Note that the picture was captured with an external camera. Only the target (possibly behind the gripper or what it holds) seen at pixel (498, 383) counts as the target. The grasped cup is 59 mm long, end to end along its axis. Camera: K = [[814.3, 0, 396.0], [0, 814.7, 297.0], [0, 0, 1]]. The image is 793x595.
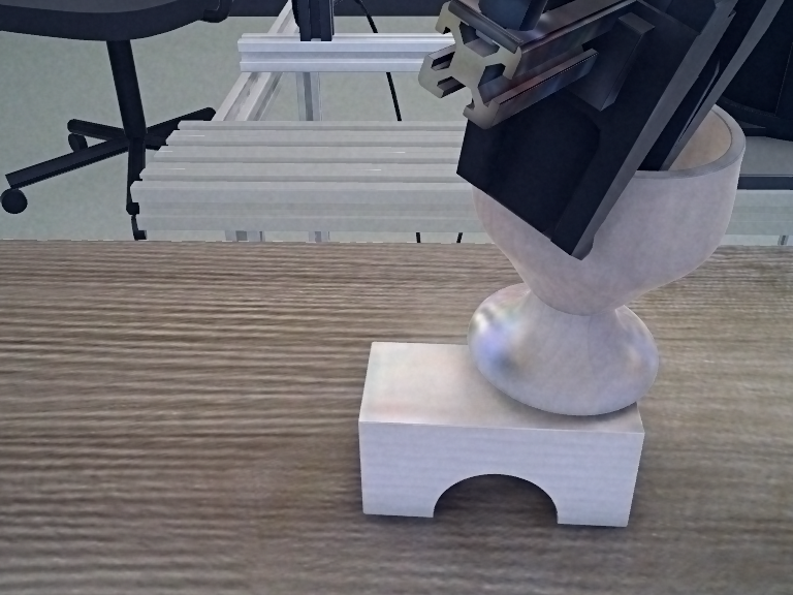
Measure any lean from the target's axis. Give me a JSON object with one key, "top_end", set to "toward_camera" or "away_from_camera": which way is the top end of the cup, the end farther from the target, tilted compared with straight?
{"top_end": "toward_camera"}
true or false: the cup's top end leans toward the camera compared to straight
true
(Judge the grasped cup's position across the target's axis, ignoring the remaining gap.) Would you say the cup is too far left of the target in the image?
No
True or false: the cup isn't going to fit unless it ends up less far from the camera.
True
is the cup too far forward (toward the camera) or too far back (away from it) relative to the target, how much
too far back, 9.3 mm
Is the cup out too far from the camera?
Yes
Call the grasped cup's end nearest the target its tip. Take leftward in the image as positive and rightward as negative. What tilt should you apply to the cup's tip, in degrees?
-4.8°
